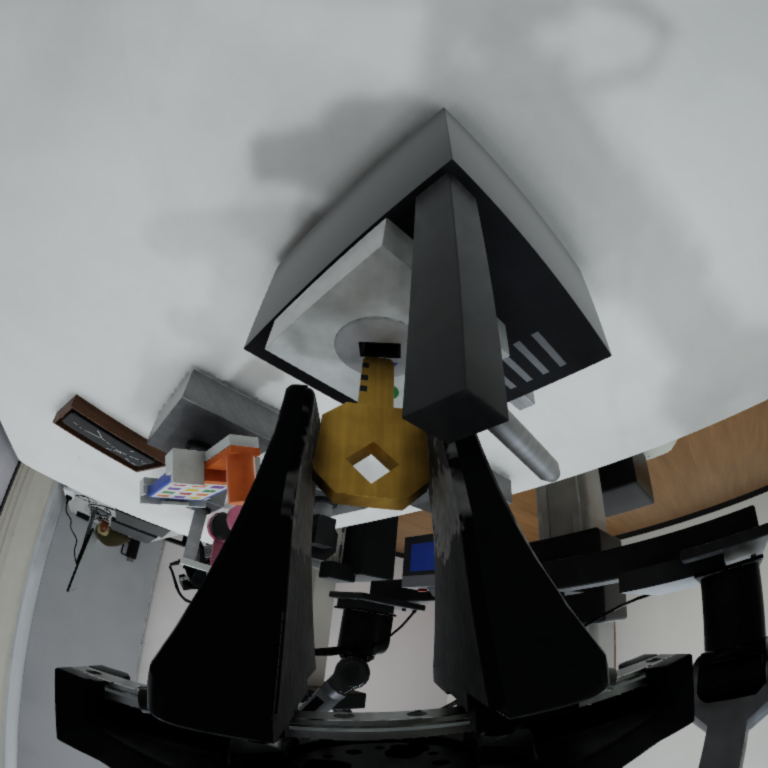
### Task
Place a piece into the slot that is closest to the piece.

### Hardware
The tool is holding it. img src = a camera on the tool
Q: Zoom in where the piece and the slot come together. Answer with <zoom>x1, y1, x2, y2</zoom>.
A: <zoom>310, 310, 470, 470</zoom>
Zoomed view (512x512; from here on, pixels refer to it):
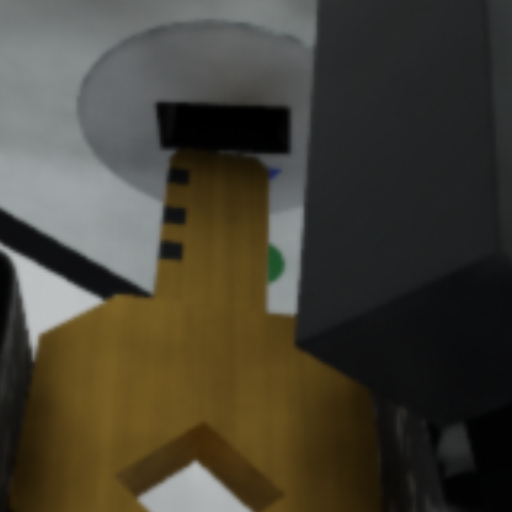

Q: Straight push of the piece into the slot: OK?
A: No. Tilt the piece's rear end 15° away from the camera, pivoting on its leading end. Roll it 9° counterclockwise, as seen from its rear end. Shift the piece 0.0028 m toward the camera. Then push it straight in.

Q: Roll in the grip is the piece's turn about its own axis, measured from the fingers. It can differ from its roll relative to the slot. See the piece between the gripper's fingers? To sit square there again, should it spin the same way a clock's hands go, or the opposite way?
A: It should spin the opposite way to a clock's hands, by 6°.

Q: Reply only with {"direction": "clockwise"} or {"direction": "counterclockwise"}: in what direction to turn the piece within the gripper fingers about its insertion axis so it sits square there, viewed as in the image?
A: {"direction": "counterclockwise"}

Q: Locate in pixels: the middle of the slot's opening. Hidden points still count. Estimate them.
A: (224, 128)

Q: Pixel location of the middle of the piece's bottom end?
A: (218, 159)

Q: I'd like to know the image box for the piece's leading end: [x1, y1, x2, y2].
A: [172, 141, 264, 176]

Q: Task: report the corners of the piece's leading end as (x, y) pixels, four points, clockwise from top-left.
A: (175, 141), (264, 152), (260, 176), (172, 165)

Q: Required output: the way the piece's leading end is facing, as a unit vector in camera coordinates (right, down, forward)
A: [0.03, -0.64, 0.76]

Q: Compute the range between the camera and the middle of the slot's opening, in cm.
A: 12.8 cm

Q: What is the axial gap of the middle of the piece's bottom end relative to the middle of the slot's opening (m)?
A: 0.0018 m

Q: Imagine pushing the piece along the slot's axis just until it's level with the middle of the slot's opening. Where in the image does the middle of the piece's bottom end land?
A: (220, 145)
